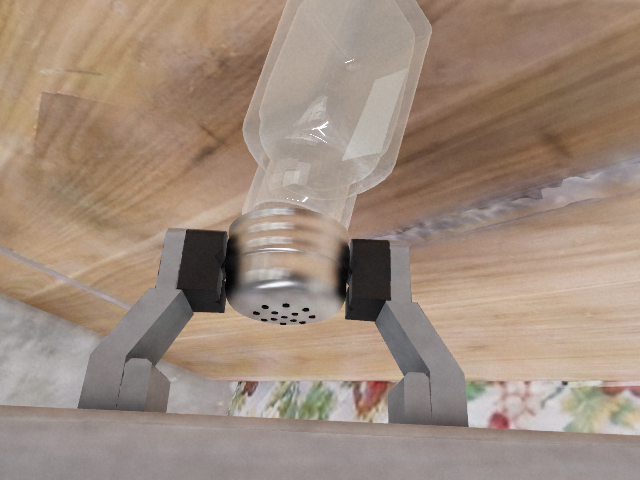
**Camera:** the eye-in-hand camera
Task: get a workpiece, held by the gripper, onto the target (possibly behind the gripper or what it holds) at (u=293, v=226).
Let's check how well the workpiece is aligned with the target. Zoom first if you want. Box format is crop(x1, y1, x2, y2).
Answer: crop(200, 130, 430, 360)
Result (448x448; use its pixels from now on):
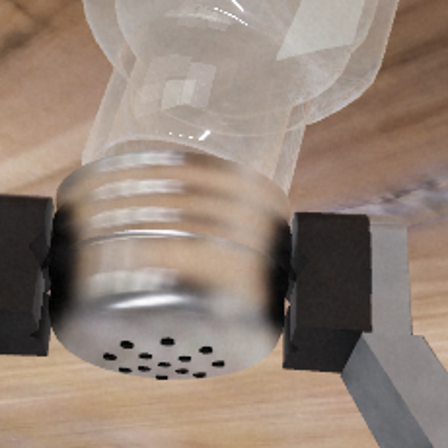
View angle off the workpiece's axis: 63 deg
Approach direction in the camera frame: [0.24, -0.86, 0.45]
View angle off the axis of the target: 63 deg
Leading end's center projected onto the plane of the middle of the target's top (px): (184,177)
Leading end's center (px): (174,210)
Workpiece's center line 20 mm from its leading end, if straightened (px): (132,341)
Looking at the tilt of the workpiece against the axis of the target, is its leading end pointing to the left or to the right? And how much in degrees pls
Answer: Left, 12 deg
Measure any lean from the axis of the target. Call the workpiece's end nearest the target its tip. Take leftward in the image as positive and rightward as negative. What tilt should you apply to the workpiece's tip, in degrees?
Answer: -12°
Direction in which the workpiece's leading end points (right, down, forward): [0.03, -0.89, 0.45]
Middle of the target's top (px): (181,188)
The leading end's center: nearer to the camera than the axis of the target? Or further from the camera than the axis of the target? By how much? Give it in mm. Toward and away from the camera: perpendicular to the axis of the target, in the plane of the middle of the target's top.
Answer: Nearer, 3.6 mm
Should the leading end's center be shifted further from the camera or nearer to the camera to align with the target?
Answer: Further
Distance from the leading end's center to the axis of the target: 3.6 mm
